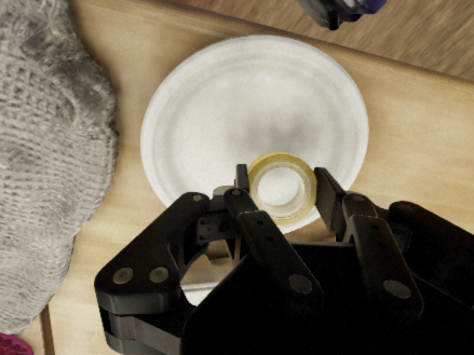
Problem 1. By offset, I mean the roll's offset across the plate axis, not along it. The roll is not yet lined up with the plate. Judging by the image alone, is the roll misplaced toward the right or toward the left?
Toward the right
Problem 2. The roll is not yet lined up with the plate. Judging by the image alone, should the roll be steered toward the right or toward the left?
Toward the left
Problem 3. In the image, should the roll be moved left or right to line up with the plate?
Left
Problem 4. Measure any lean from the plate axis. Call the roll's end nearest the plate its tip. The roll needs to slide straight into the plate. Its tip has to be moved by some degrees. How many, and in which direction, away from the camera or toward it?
21 degrees, toward the camera.
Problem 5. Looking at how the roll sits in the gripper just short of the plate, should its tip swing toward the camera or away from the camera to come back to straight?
Its tip should swing 21° toward the camera.
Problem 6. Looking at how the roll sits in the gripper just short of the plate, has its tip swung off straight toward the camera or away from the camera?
Its tip has swung 21° away from the camera.
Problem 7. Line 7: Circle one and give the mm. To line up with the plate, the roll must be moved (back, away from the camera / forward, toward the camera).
Forward, toward the camera, 17 mm
